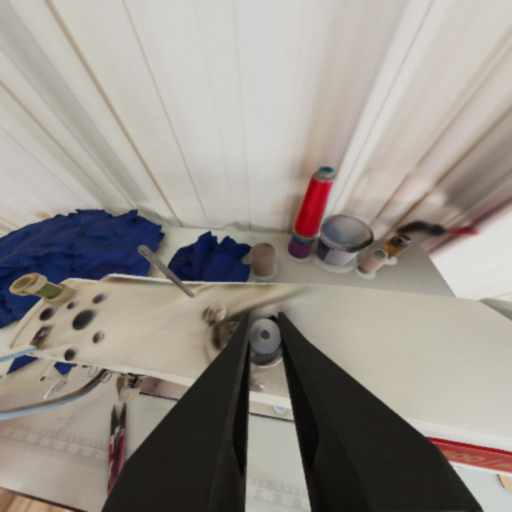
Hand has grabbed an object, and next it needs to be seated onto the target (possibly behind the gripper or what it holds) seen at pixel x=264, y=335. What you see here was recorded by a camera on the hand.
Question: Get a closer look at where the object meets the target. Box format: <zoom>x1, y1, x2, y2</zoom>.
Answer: <zoom>220, 280, 320, 380</zoom>
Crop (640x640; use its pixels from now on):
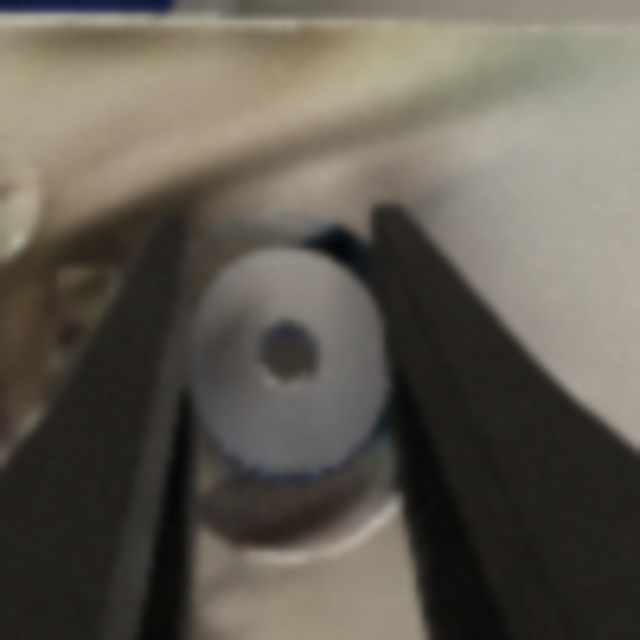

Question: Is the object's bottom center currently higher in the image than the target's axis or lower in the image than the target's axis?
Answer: lower

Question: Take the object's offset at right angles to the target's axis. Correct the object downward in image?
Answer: No

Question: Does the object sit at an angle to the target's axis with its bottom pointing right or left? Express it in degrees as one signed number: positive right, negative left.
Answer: 0.7
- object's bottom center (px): (287, 368)
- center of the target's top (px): (284, 354)
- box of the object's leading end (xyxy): [192, 268, 382, 482]
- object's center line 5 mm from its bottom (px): (287, 360)
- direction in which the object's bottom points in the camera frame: [0.04, 0.62, 0.79]
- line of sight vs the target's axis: 7.3 deg
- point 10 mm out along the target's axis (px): (286, 340)

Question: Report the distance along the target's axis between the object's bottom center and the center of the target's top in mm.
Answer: Can't tell exactly when looking along the axis: roughly 0 to 9 mm. A side view would settle it.
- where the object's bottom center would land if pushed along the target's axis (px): (286, 370)
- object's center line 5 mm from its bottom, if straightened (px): (288, 362)
